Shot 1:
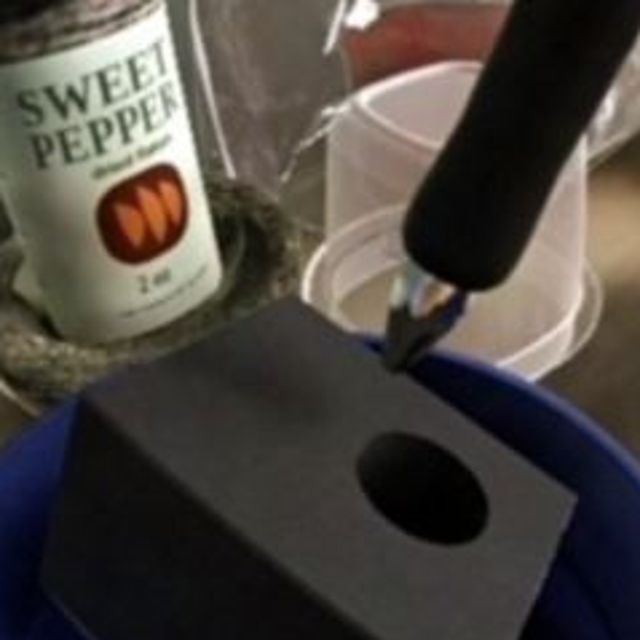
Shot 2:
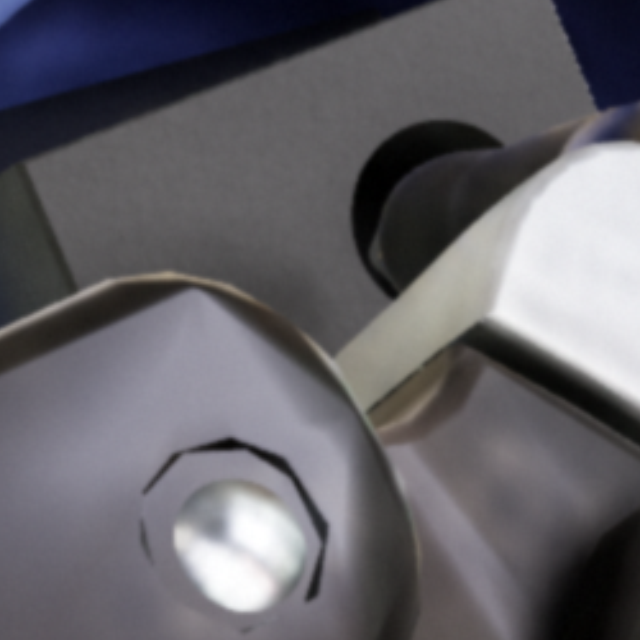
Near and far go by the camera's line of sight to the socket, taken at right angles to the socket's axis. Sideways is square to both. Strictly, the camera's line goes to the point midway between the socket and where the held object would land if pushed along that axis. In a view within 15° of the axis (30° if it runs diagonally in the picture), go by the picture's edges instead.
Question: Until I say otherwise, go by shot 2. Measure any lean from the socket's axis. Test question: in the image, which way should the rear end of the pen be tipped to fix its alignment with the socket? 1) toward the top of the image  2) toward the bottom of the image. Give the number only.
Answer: 1

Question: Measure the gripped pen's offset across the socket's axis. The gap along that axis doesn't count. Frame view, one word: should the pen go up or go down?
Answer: up

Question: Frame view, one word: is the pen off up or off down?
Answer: down

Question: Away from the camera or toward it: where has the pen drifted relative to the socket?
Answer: Toward it

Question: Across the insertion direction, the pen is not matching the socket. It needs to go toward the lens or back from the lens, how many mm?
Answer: Back from the lens, 10.2 mm.
